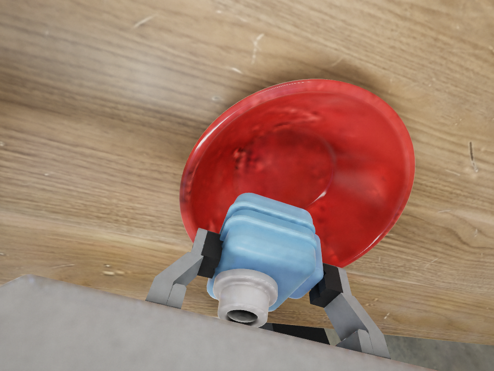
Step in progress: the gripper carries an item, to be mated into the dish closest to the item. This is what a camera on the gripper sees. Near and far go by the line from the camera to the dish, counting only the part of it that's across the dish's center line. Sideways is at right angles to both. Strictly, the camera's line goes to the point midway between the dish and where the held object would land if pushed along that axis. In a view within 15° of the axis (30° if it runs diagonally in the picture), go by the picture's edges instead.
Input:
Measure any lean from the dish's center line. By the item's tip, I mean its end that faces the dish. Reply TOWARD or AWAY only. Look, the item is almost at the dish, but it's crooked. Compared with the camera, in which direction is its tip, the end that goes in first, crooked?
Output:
TOWARD
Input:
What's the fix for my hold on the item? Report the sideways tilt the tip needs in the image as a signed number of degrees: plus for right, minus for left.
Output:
-16°
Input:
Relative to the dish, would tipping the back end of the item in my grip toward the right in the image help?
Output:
Yes
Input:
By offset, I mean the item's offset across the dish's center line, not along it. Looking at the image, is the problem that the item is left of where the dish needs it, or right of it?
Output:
It's left of it.
